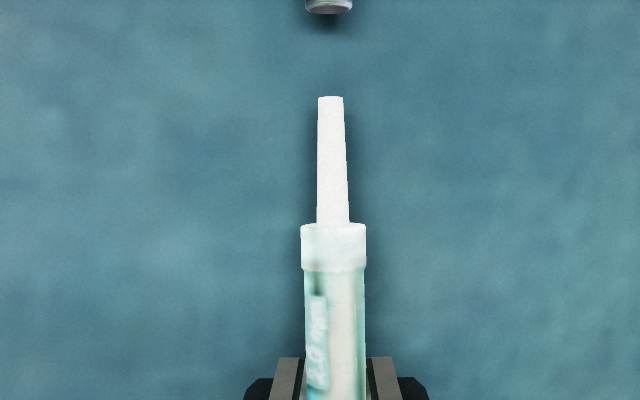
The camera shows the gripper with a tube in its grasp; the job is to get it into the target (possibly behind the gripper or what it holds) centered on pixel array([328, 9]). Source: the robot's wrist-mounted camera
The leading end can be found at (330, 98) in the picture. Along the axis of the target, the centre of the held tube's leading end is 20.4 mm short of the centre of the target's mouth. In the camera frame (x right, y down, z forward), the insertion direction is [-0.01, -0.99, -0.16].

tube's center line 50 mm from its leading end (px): (334, 302)
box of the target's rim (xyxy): [308, 5, 348, 13]
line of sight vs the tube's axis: 81.3 degrees
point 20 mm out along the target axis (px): (329, 96)
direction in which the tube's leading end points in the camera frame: [-0.02, -1.00, -0.05]
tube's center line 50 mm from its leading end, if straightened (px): (332, 296)
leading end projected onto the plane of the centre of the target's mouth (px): (329, 9)
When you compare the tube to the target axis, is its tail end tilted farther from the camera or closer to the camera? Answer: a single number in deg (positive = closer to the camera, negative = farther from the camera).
6.7
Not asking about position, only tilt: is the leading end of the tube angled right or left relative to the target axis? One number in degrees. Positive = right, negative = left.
-0.5
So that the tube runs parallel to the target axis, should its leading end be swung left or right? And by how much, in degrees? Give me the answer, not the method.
right, 0.5 degrees
